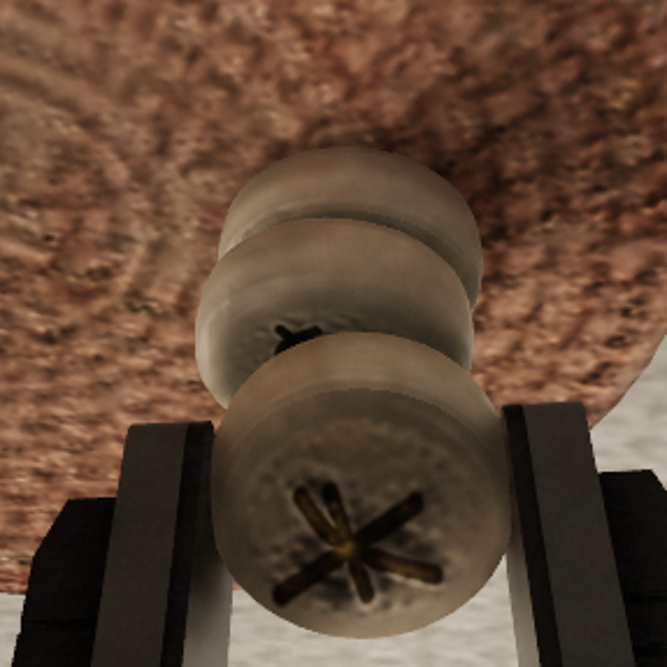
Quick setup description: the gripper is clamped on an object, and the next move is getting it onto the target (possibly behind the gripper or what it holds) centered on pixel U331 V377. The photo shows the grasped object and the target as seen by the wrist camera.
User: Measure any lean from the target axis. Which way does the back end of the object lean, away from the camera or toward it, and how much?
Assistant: Toward the camera, 21.4 degrees.

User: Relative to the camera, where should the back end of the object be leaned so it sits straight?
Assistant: Away from the camera

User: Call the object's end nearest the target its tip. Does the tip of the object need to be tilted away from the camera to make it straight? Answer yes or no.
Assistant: no

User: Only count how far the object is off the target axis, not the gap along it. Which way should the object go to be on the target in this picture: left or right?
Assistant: left
